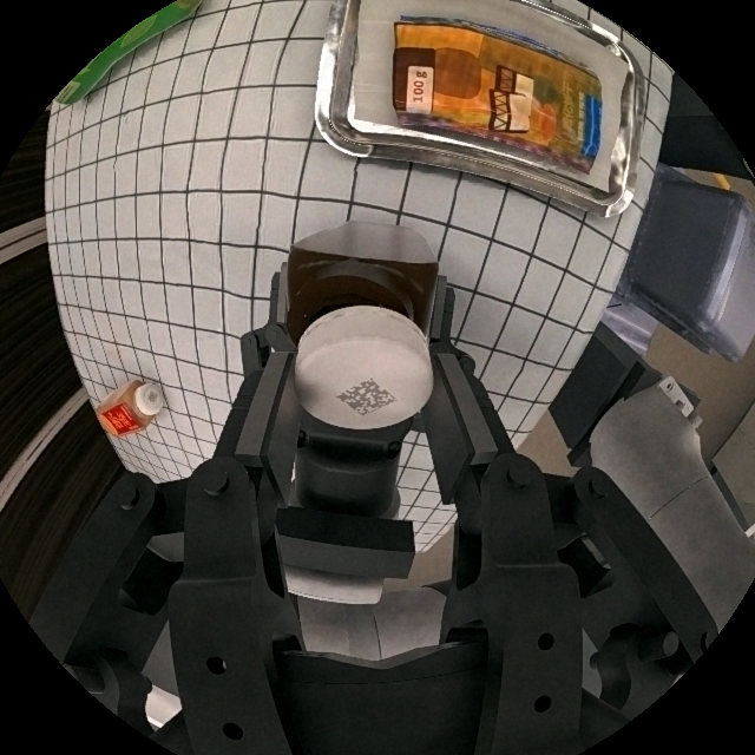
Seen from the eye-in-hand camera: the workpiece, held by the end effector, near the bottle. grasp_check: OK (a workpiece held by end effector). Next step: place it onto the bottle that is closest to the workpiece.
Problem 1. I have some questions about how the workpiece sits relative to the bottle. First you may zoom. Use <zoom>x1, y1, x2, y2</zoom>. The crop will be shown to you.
<zoom>260, 250, 520, 510</zoom>
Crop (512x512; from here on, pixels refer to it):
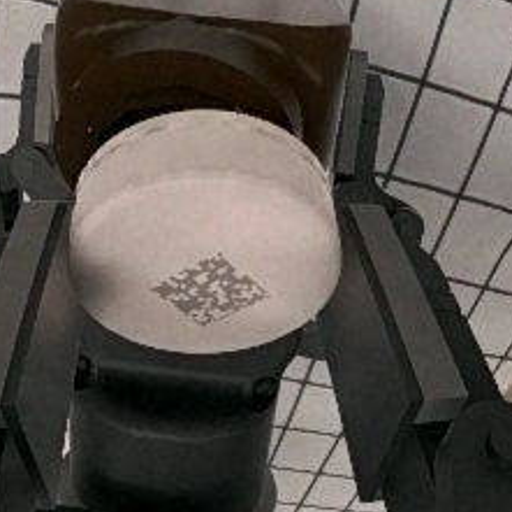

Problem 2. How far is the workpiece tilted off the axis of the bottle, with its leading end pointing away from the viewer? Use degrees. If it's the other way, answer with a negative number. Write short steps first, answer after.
Leading end at (203,216)
10 mm back along its center line: (204,267)
If it were straight, that would be at (195,254)
The difference has a component of 11.7 px away from the viewer
At about 5.88 px/mm, that's 11.7 / 5.88 = 2.0 mm
Its tail end leans asin(2.0 / 10) = 12° that way, so its leading end points toward the viewer
Final answer: -12

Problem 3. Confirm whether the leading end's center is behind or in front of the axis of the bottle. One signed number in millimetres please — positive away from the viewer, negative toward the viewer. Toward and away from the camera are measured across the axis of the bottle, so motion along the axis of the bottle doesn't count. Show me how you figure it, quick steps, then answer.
Leading end at (203,216), bottle at (171,192)
Gap along the axis ≈ 7.1 mm
Pushed straight on, it lands at (207,192)
Its miss has a component of 8.3 px toward the viewer
Scale that way ≈ 5.38 px/mm
Offset = 8.3 / 5.38 = 1.5 mm
Final answer: -1.5

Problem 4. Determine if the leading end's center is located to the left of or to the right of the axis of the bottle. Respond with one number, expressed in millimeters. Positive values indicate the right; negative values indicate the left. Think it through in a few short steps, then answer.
Leading end at (203,216), bottle at (171,192)
Gap along the axis ≈ 7.1 mm
Pushed straight on, it lands at (207,192)
Its miss has a component of 35.4 px to the right
Scale that way ≈ 6.21 px/mm
Offset = 35.4 / 6.21 = 5.7 mm
Final answer: 5.7

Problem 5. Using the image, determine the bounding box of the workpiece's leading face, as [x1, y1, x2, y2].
[75, 108, 331, 294]

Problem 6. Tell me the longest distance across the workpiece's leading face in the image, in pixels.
257 px

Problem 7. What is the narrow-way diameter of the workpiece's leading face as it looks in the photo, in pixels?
185 px

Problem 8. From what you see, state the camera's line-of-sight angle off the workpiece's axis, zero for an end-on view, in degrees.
45°

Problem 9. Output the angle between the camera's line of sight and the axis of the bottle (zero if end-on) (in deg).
31°
